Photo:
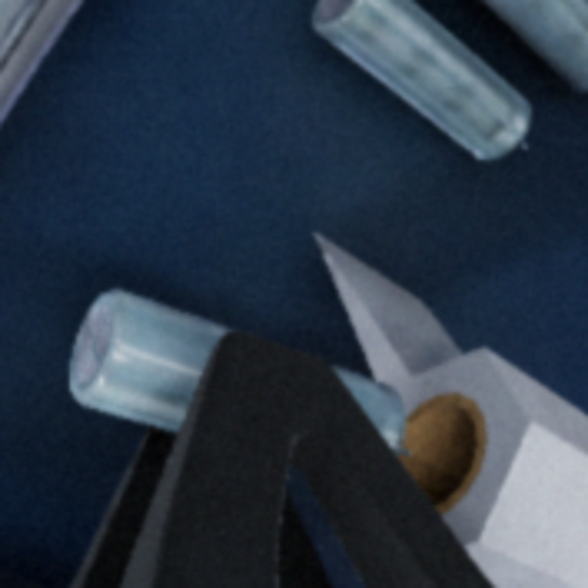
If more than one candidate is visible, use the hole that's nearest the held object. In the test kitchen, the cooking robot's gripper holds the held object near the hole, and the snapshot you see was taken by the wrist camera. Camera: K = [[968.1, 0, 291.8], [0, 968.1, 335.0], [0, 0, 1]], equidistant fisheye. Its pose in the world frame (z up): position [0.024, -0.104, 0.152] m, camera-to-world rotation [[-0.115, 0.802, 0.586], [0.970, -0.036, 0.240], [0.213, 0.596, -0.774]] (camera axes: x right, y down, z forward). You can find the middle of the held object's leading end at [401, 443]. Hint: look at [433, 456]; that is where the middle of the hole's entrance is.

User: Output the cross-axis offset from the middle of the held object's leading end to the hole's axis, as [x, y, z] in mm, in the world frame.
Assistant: [-1.1, 0.7, 1.5]
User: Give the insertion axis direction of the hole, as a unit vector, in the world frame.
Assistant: [0.56, 0.83, 0.00]
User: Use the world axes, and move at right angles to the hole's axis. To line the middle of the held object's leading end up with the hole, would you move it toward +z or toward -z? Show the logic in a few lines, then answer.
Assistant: Move toward the bottom of the picture ≈ -0.5 mm, along [0.74, -0.49, 0.46]
Move away from the viewer ≈ -1.9 mm, along [0.38, -0.26, -0.89]
z: -0.5 × 0.46 + -1.9 × -0.89 = 1.5 mm
=> +z
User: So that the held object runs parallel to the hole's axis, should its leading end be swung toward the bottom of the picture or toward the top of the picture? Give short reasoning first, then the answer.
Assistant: Leading end at [401, 443]
30 mm back along its center line: [205, 381]
If it were straight, that would be at [225, 351]
The difference has a component of 36.0 px toward the bottom of the picture
At about 8.57 px/mm, that's 36.0 / 8.57 = 4.2 mm
Its back end leans asin(4.2 / 30) = 8° that way, so its leading end points toward the top of the picture
=> Down
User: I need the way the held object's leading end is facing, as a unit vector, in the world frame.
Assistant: [0.43, 0.90, -0.02]
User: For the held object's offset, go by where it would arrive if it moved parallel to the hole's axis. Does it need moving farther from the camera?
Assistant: No.
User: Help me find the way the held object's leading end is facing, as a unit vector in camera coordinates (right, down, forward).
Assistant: [0.82, 0.30, 0.48]
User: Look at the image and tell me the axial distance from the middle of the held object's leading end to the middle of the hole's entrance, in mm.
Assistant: 4.5 mm
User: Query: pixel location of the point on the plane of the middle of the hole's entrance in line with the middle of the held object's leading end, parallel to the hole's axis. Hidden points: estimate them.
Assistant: [423, 454]
